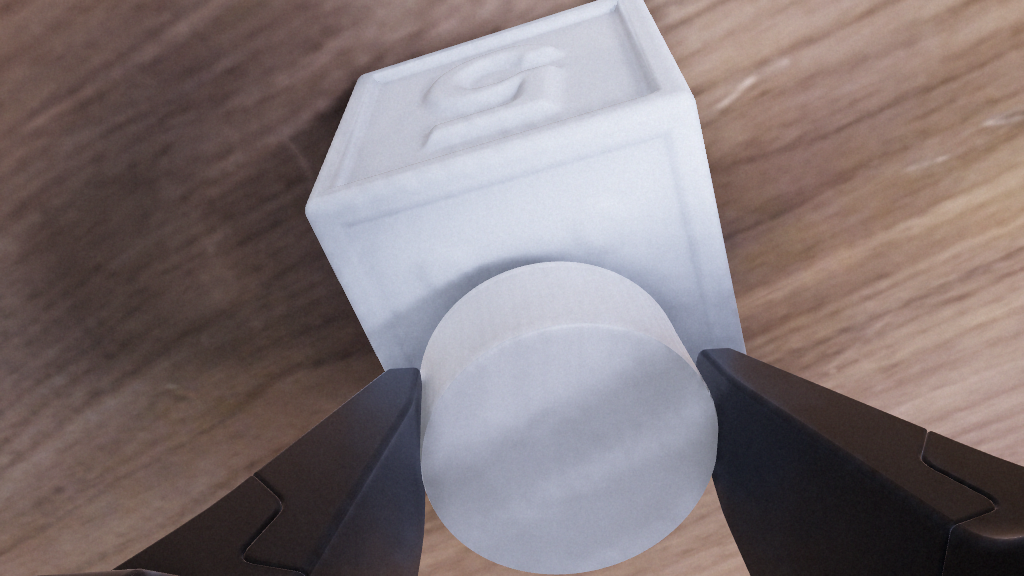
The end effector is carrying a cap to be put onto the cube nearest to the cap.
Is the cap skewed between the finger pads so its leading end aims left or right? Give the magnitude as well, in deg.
left, 2 degrees

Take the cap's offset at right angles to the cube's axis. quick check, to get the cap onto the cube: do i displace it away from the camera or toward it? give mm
toward the camera, 5.8 mm

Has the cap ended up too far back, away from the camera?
Yes

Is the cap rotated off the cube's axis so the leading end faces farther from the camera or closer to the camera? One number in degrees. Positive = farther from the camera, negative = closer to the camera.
9

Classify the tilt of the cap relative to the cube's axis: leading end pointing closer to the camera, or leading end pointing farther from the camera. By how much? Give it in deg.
farther, 9 degrees

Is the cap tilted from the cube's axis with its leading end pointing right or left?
left

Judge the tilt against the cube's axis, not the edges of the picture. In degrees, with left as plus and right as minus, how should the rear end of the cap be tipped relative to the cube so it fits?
+6°

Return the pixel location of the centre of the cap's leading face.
(551, 383)

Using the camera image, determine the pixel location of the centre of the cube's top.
(546, 313)

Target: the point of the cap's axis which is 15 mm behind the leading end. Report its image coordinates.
(568, 444)

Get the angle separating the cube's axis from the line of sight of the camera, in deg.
35 degrees

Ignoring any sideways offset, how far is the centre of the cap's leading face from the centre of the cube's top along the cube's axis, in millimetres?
8.5 mm

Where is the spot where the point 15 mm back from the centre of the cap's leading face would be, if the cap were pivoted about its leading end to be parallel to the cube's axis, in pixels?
(557, 461)

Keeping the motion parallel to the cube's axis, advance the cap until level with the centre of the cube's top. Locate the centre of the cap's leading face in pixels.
(549, 346)
